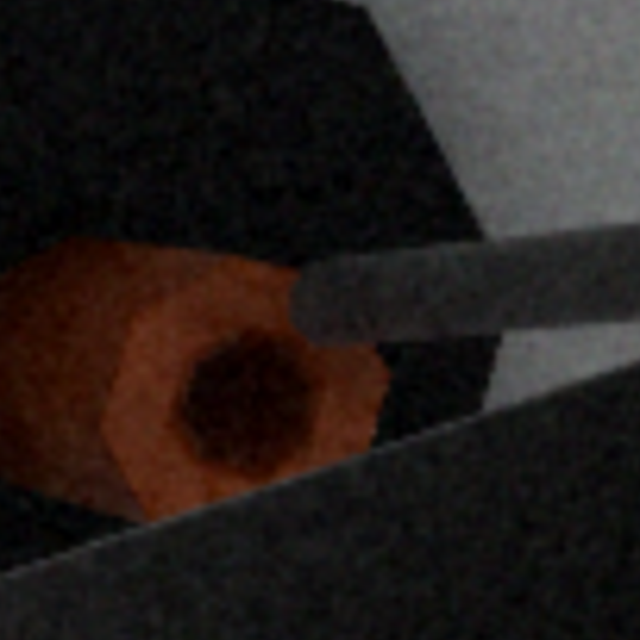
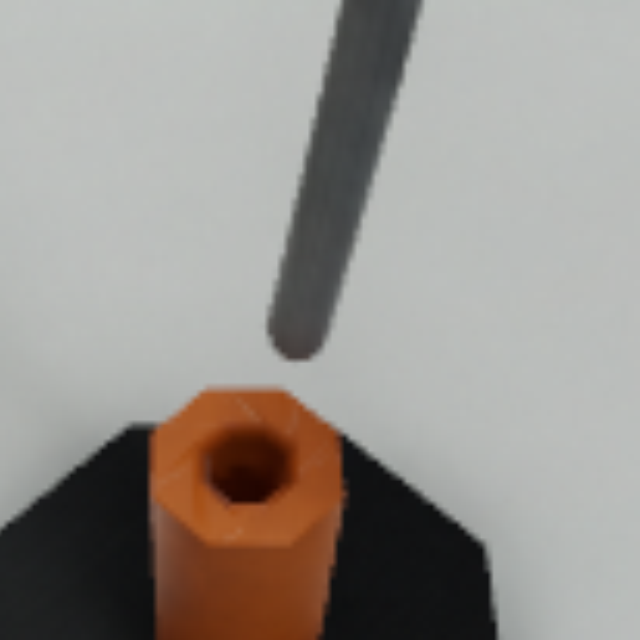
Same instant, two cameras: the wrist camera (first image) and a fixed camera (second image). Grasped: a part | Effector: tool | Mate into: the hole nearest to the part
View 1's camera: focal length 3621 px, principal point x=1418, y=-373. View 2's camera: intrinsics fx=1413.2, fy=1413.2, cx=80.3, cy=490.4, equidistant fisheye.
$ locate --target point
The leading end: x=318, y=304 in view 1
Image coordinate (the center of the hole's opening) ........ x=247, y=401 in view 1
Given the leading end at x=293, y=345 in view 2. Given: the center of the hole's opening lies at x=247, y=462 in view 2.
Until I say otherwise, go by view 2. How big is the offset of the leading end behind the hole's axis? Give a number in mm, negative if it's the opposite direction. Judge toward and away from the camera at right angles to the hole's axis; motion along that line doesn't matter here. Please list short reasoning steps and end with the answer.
View 2: leading end at x=293, y=345, hole at x=247, y=462
View 1: leading end at x=318, y=304, hole at x=247, y=401
Let g be the gap along the axis, d the offset away from view 2's camera, and s the offset to the right in view 2
s ≈ 3.9 mm
In view 2 it looks 12.0 mm out along the axis: 0.56 g + 0.83 d - 0.02 s = 12.0
In view 1 it looks 2.8 mm out along the axis: 0.33 g - 0.59 d + 0.74 s = 2.8
Solving: g = 11.7 mm, d = 6.7 mm
Final answer: 6.7
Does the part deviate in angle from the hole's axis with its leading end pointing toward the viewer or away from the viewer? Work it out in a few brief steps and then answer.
If it were straight, the part would be seen about 39° from end-on
It's seen about 42° from end-on
Its rear end leans 42 - 39 = 3° away from the viewer, so its leading end points toward the viewer
Final answer: toward
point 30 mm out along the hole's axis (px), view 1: x=396, y=433
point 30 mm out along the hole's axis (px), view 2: x=257, y=272
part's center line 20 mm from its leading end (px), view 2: x=331, y=203
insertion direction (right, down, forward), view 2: [0.06, 0.54, 0.84]
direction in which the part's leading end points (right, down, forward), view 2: [-0.06, 0.56, 0.82]
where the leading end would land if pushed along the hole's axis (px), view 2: x=287, y=414
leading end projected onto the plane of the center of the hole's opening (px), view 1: x=263, y=296
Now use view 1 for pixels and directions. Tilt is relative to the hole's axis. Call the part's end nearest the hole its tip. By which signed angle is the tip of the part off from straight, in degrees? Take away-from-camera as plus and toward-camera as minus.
-4°
